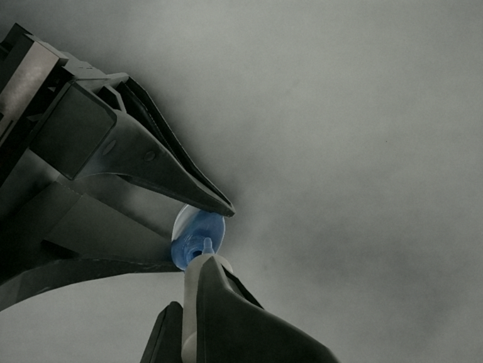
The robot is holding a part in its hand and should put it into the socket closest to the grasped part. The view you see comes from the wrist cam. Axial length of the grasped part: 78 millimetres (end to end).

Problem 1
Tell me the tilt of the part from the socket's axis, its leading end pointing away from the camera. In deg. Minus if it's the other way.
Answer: 0
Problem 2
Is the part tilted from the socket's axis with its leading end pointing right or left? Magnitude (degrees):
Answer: 1° right
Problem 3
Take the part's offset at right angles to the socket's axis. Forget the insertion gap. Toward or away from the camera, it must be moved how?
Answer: Away from the camera
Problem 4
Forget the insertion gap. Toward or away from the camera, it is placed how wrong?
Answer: Too much toward the camera
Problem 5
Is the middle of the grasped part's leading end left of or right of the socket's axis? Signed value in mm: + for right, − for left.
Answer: +4.1
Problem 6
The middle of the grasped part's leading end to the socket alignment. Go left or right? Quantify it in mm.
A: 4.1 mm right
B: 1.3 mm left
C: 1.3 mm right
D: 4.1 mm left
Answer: D
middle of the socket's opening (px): x=198, y=257
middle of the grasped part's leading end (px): x=207, y=239
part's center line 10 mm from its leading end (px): x=208, y=248
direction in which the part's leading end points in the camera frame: [-0.09, -0.23, 0.97]
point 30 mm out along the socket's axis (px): x=198, y=291
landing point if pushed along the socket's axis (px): x=207, y=237
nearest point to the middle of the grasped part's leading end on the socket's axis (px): x=198, y=259
